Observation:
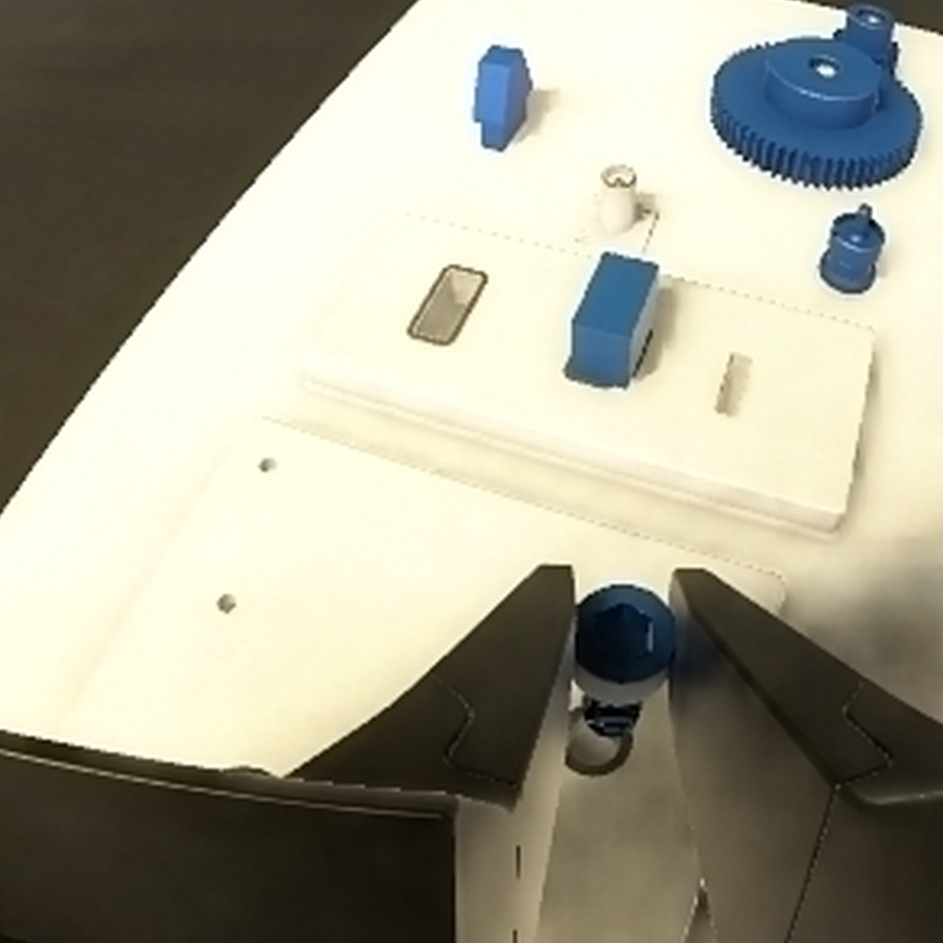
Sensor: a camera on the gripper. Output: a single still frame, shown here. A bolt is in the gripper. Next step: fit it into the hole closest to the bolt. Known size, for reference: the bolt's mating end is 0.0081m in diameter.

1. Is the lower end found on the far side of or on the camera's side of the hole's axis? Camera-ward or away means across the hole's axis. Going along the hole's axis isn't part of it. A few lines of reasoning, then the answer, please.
Lower end at (611,710), hole at (593,739)
Gap along the axis ≈ 21.8 mm
Pushed straight in, it lands at (604,750)
Its miss has a component of 9.3 px towards the camera
Scale that way ≈ 5.82 px/mm
Offset = 9.3 / 5.82 = 1.6 mm
Answer: Camera's side
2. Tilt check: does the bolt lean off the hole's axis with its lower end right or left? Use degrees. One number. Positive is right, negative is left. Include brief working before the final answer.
Lower end at (611,710)
20 mm back along its center line: (619,658)
If it were straight, that would be at (618,661)
The difference has a component of 0.1 px left
At about 8.28 px/mm, that's 0.1 / 8.28 = 0.0 mm
Its upper end leans asin(0.0 / 20) = 0° that way
Answer: 0
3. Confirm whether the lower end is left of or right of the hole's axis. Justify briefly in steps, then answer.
Lower end at (611,710), hole at (593,739)
Gap along the axis ≈ 21.8 mm
Pushed straight in, it lands at (604,750)
Its miss has a component of 12.4 px right
Scale that way ≈ 6.19 px/mm
Offset = 12.4 / 6.19 = 2.0 mm
Answer: Right
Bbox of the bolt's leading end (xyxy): [581, 683, 640, 738]
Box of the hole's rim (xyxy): [566, 714, 620, 765]
